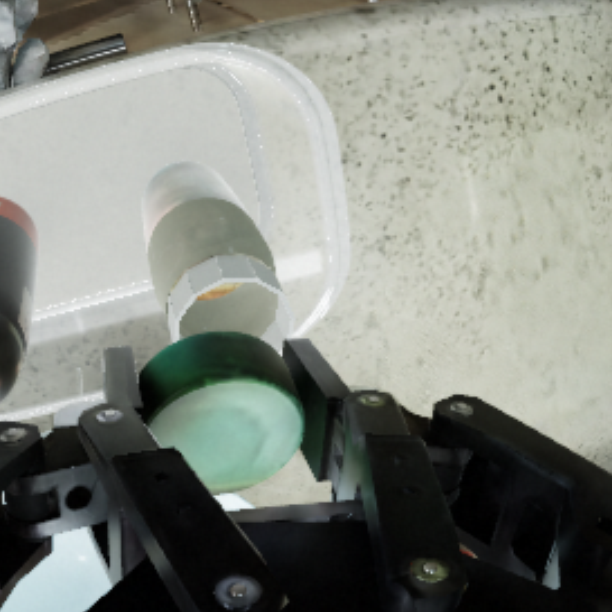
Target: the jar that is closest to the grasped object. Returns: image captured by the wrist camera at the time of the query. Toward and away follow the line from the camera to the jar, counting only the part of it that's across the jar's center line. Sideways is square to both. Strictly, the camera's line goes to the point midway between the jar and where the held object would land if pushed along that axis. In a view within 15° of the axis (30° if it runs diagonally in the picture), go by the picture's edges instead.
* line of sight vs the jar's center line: 36°
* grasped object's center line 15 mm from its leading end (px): (220, 436)
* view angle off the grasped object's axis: 43°

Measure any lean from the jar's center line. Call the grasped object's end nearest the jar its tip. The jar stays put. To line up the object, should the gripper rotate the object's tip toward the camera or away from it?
Rotate the tip 3° away from the camera.

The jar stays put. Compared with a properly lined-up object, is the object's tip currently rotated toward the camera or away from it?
The tip is rotated 3° toward the camera.
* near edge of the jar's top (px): (219, 279)
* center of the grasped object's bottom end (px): (210, 394)
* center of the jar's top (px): (234, 332)
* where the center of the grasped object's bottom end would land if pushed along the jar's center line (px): (195, 335)

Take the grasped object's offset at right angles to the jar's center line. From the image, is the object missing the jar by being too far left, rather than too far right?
Yes

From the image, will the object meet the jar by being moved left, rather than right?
No
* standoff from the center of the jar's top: 27.2 mm
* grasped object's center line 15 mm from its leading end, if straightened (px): (220, 434)
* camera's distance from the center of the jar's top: 19.2 cm
